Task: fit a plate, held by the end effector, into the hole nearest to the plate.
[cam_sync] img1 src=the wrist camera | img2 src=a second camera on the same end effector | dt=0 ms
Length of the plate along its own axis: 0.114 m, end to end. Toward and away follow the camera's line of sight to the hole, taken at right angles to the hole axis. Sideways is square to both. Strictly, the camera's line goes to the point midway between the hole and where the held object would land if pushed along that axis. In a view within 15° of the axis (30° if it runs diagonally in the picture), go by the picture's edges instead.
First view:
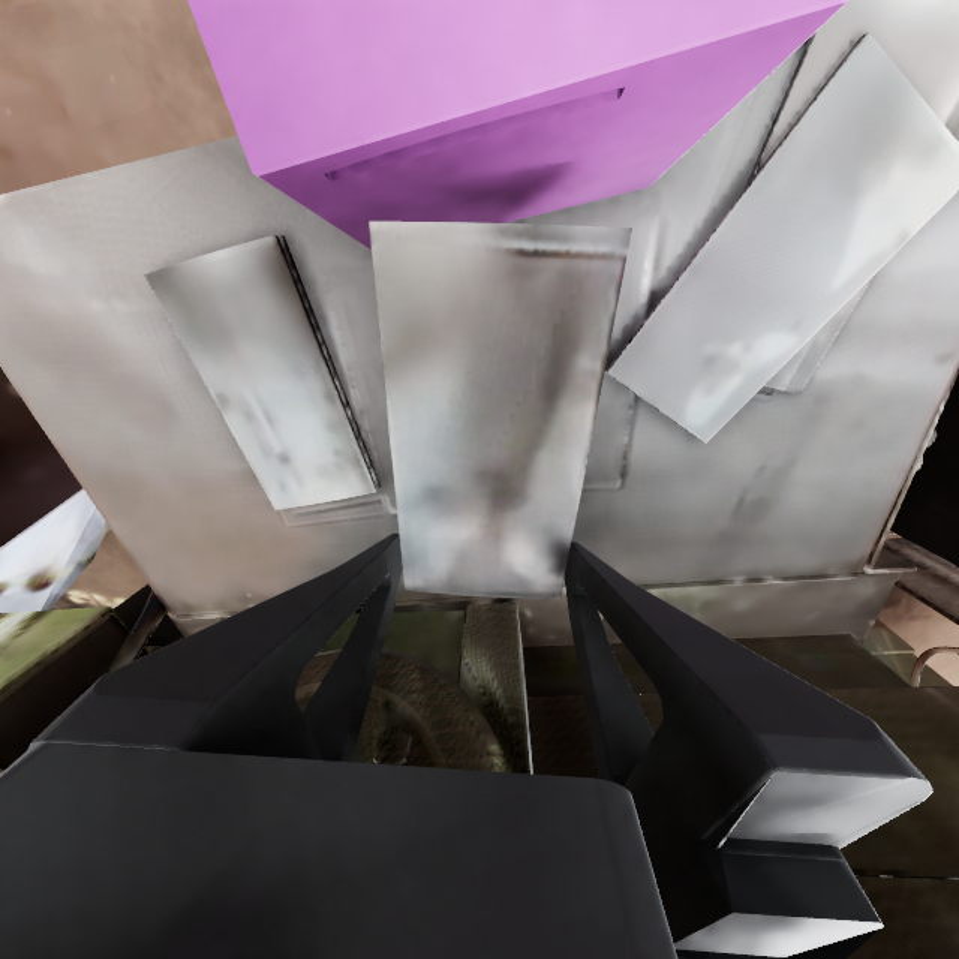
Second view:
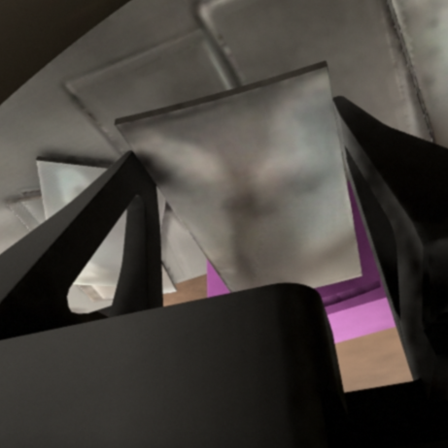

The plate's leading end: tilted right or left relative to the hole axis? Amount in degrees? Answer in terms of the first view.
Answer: right, 13 degrees

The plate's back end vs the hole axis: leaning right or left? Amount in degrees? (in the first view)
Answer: left, 13 degrees

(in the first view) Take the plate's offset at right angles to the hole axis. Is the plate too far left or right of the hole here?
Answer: right

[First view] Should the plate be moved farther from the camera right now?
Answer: No

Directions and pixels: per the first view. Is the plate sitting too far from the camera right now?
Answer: Yes
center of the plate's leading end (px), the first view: [499, 225]
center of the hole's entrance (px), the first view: [466, 135]
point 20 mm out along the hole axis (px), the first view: [484, 253]
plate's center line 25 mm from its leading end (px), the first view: [493, 343]
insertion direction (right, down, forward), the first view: [-0.19, -0.89, -0.41]
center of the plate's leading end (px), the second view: [297, 287]
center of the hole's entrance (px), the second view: [319, 303]
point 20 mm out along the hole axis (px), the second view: [303, 287]
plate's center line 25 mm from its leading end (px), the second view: [286, 260]
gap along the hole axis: 14.8 mm
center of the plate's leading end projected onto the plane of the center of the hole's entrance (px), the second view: [309, 299]
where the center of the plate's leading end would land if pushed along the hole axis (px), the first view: [487, 140]

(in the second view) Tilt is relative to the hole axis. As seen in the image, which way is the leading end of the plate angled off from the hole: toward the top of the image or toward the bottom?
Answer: bottom
